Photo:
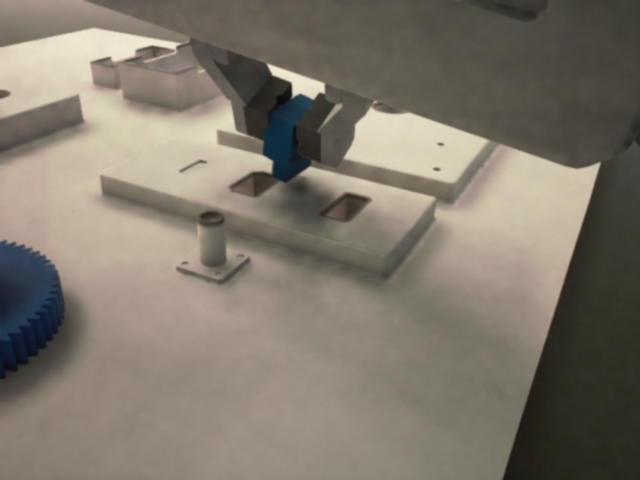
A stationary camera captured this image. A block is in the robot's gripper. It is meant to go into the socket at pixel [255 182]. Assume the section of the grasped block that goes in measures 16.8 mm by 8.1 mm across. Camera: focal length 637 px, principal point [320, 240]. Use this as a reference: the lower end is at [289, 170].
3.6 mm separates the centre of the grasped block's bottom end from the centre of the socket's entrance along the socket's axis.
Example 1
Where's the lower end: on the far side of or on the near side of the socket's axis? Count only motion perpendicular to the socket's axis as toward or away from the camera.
Far side
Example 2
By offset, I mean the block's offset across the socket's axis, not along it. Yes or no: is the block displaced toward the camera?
No
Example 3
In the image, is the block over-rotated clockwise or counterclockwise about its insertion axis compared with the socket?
clockwise
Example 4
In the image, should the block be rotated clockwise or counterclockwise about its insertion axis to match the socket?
counterclockwise
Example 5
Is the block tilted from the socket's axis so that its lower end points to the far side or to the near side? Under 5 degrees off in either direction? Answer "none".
Far side
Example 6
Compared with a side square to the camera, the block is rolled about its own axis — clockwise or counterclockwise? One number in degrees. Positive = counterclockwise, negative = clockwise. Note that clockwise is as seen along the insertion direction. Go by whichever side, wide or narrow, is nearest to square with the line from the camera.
-32
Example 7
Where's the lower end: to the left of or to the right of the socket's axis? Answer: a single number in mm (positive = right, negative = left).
13
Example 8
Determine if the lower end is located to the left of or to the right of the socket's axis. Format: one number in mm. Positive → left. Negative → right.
-13
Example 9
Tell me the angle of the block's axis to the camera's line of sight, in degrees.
57 degrees
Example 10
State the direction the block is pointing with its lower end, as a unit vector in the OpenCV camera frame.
[-0.13, 0.77, 0.63]
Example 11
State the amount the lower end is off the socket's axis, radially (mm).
13 mm
